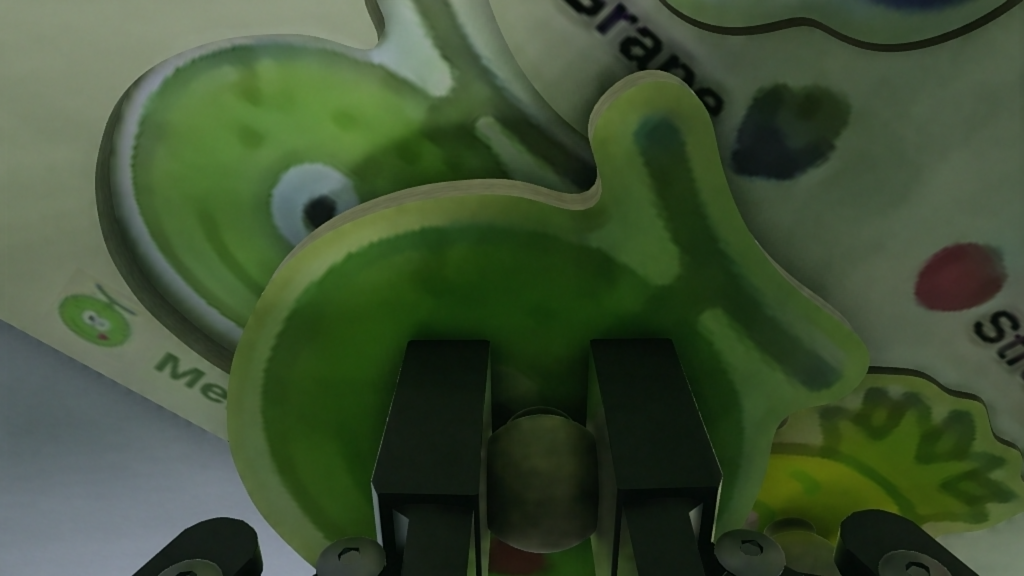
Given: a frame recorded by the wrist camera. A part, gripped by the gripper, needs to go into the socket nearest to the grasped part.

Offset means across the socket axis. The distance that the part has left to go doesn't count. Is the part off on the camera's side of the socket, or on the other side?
the other side
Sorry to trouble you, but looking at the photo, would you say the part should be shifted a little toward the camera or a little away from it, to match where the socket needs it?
toward
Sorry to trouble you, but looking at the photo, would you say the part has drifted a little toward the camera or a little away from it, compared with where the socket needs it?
away
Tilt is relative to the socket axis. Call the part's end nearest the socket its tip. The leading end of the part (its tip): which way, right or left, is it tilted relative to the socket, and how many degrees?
Left, 2°
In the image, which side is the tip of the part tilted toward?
Left
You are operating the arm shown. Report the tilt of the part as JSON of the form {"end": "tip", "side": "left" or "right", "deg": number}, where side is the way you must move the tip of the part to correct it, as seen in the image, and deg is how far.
{"end": "tip", "side": "right", "deg": 2}
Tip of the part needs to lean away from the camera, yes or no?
No
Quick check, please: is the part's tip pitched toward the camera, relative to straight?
No
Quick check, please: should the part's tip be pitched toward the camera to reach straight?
Yes
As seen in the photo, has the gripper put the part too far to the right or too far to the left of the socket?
It has put it too far to the right.
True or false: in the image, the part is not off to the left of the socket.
True
